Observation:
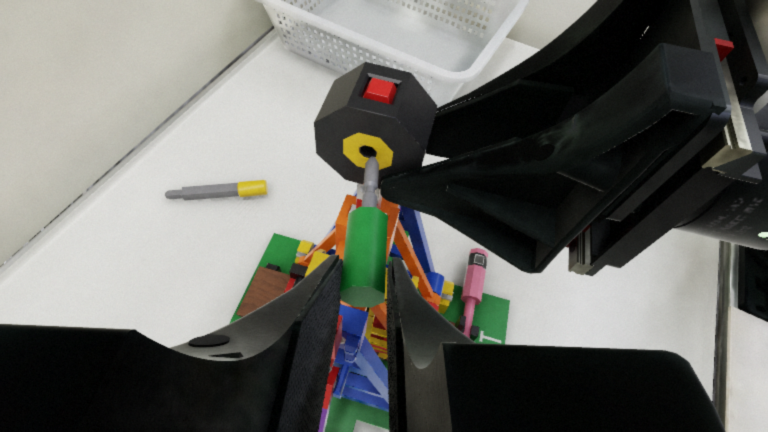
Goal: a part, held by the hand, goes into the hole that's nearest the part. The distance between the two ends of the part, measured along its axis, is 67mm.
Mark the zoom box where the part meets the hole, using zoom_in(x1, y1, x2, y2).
zoom_in(320, 130, 420, 230)
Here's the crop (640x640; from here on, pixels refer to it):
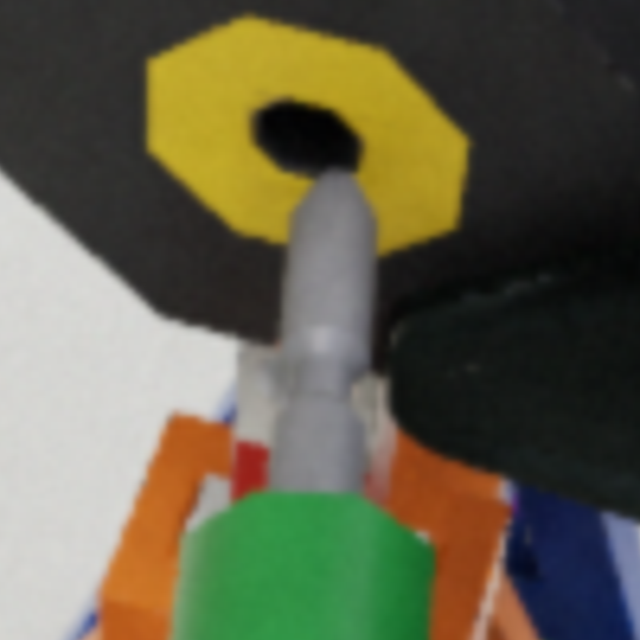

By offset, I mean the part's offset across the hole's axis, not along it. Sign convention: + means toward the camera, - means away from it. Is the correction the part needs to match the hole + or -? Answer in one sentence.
The correction is +.

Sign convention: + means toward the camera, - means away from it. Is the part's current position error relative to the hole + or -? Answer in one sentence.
The error is -.

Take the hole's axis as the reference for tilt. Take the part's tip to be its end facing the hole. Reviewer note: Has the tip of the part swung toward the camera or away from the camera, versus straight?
The tip has swung 8° away from the camera.

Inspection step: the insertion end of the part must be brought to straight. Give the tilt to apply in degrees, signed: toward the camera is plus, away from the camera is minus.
8°

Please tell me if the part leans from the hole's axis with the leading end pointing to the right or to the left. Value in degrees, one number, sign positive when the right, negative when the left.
-10

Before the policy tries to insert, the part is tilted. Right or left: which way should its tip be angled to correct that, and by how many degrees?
Right, 10 degrees

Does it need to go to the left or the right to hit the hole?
left
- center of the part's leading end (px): [337, 182]
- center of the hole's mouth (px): [306, 144]
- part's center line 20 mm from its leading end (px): [320, 403]
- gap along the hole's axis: 1.4 mm
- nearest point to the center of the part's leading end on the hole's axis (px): [300, 159]
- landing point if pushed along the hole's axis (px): [342, 167]
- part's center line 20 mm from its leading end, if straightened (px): [256, 414]
